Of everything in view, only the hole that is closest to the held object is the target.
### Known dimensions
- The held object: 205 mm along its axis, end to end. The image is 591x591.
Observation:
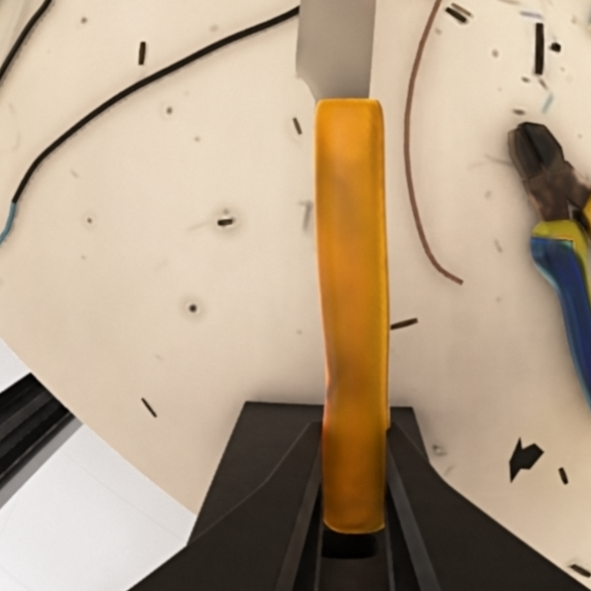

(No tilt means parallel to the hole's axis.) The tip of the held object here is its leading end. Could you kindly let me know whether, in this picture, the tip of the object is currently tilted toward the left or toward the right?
The tip is tilted toward the right.
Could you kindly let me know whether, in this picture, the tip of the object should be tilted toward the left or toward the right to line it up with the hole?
The tip should be tilted toward the left.
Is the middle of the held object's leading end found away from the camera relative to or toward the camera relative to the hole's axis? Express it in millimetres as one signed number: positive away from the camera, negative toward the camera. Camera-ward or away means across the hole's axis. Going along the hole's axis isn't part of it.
-1.9
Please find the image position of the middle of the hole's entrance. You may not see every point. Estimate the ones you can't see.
(343, 544)
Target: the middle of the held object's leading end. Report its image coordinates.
(356, 526)
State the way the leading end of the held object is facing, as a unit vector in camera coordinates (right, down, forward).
[0.02, 0.97, 0.22]
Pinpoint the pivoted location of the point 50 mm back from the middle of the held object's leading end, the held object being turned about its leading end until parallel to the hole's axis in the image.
(367, 350)
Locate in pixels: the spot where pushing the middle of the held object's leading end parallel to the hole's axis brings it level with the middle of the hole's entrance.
(354, 549)
